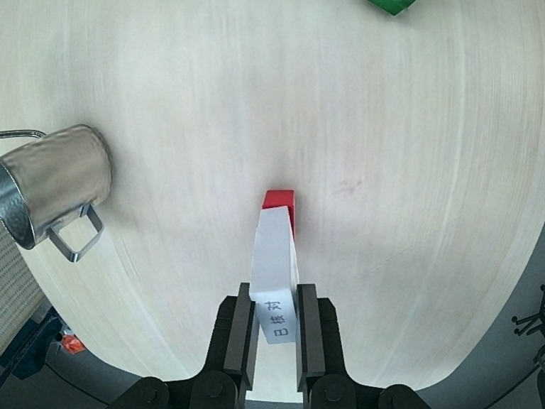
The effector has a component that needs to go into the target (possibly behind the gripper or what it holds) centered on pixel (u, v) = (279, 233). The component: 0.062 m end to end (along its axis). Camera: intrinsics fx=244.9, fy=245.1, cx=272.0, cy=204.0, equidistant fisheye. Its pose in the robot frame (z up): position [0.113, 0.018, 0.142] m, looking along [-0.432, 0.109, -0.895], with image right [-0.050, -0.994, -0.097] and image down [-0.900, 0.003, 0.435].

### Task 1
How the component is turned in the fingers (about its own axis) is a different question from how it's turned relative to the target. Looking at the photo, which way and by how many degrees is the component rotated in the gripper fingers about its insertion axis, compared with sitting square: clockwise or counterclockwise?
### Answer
counterclockwise, 10.3°
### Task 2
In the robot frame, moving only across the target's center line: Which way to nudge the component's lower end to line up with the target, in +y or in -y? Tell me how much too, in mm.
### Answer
0 mm
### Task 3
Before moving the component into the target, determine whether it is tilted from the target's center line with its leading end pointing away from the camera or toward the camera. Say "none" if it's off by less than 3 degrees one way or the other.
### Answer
none
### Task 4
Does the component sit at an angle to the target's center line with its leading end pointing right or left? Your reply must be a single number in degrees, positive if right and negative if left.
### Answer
-3.7
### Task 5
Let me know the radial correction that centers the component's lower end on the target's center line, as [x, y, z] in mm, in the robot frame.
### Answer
[-0.1, 0.2, 0.0]
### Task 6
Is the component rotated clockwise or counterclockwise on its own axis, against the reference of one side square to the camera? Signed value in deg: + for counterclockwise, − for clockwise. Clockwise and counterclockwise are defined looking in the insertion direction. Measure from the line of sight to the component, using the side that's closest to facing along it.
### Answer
+10.7
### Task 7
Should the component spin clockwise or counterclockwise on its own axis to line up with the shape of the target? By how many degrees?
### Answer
Clockwise, 7.9 degrees
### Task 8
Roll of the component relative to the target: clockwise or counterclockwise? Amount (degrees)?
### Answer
Counterclockwise, 7.9 degrees
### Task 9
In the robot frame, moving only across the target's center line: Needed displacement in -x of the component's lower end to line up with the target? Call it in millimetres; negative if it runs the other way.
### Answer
0
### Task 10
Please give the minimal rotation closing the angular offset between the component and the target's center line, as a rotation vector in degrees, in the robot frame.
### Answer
[-4, 0, 0]
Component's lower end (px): (279, 234)
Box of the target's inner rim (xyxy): [263, 206, 292, 257]
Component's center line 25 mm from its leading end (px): (278, 261)
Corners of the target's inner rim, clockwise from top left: (263, 206), (292, 206), (292, 257), (267, 256)
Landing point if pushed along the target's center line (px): (279, 233)
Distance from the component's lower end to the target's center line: 0 mm
